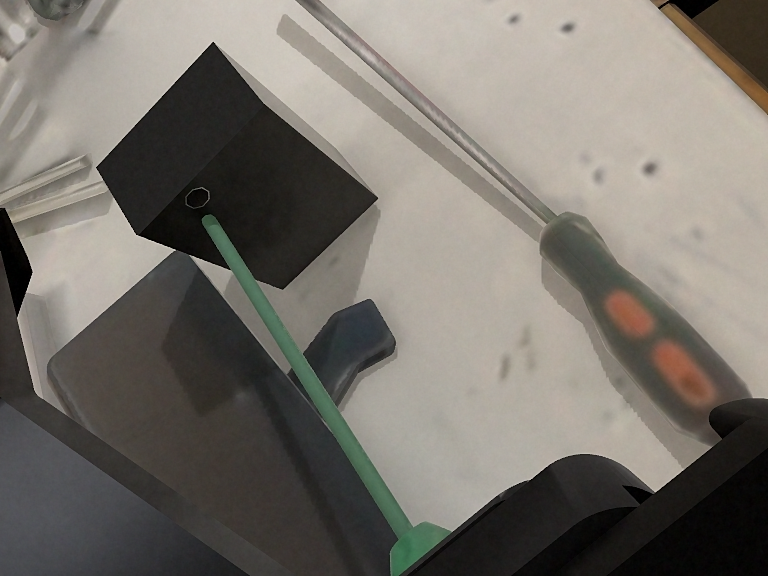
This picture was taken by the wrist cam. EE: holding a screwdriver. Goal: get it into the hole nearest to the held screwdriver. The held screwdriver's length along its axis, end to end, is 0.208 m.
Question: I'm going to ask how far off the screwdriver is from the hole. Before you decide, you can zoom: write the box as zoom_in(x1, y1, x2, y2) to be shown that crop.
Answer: zoom_in(160, 180, 270, 290)
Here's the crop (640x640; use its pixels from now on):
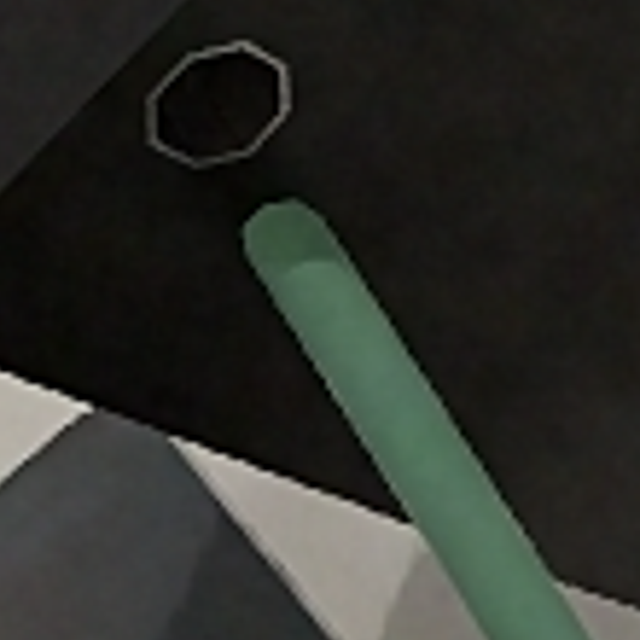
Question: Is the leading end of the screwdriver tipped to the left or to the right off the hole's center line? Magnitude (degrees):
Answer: Right, 1 deg
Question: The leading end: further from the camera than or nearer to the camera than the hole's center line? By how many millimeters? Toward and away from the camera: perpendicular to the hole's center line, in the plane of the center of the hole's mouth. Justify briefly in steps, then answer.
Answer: Leading end at (284, 233), hole at (221, 105)
Gap along the axis ≈ 2.1 mm
Pushed straight in, it lands at (267, 208)
Its miss has a component of 112.4 px further from the camera
Scale that way ≈ 11.52 px/mm
Offset = 112.4 / 11.52 = 9.8 mm
Final answer: Further, 9.8 mm
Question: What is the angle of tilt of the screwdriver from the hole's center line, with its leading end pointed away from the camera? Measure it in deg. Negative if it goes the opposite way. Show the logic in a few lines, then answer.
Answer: If it were straight, the screwdriver would be seen about 52° from end-on
It's seen about 42° from end-on
Its tail end leans 52 - 42 = 10° nearer to the camera, so its leading end points further from the camera
Final answer: 10
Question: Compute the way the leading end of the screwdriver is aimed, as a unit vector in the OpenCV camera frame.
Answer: [-0.52, -0.64, 0.57]
